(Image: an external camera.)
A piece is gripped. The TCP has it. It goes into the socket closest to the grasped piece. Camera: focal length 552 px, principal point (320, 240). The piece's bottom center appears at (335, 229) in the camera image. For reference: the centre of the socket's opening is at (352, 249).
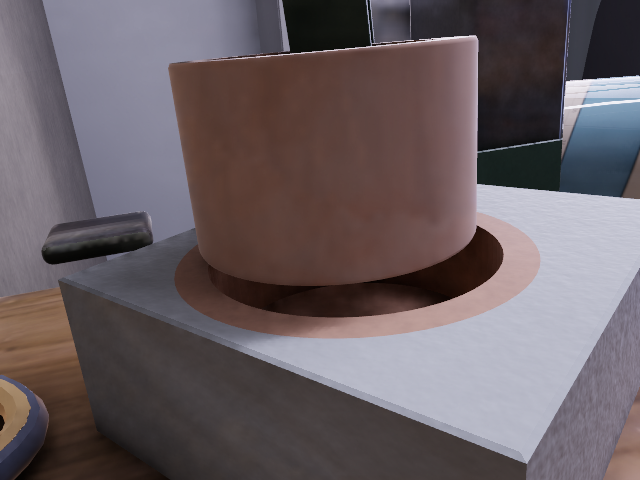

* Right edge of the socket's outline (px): (497, 239)
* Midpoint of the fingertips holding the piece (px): (344, 117)
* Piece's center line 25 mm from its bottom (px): (329, 144)
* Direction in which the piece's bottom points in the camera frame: [0.09, 0.94, 0.33]
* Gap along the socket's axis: 4 mm
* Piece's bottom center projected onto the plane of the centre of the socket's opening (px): (336, 243)
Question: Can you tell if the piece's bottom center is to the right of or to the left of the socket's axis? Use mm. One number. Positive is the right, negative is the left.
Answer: -4
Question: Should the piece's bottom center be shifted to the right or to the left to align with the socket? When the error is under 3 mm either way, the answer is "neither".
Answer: Right
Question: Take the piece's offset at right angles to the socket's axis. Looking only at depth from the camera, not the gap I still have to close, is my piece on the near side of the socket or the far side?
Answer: It's on the far side.
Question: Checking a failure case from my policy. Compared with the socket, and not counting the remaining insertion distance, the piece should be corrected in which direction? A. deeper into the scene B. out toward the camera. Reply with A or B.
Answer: B
